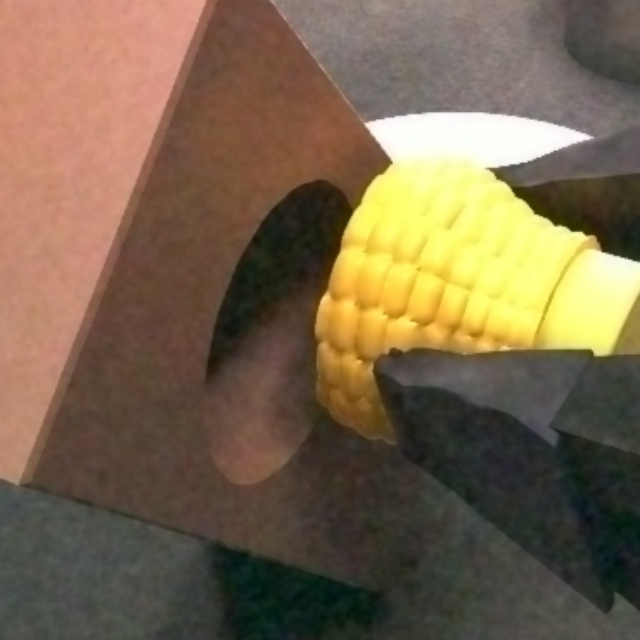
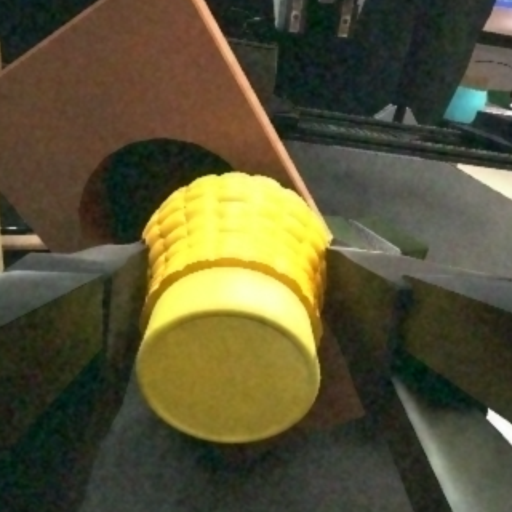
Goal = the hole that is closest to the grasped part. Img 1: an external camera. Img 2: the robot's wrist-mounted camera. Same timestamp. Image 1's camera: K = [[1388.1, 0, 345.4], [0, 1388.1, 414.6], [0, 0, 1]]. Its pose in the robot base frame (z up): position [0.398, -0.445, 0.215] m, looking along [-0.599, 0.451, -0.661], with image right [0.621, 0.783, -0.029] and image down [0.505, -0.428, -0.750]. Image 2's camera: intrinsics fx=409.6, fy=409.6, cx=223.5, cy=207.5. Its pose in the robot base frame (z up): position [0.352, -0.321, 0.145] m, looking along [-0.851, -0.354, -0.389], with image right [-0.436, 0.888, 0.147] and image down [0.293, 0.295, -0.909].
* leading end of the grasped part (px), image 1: (379, 288)
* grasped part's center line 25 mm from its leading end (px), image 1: (548, 341)
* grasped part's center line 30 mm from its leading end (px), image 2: (228, 350)
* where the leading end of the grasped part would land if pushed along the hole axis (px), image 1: (345, 278)
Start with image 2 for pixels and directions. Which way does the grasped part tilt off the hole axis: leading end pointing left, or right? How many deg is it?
right, 1°
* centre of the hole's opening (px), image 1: (288, 335)
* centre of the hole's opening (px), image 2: (167, 226)
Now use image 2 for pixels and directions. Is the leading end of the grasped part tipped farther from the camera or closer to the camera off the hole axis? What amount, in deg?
closer, 1°
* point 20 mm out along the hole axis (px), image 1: (427, 378)
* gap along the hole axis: 5.2 mm
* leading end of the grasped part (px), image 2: (235, 252)
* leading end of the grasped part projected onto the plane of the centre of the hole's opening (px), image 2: (235, 241)
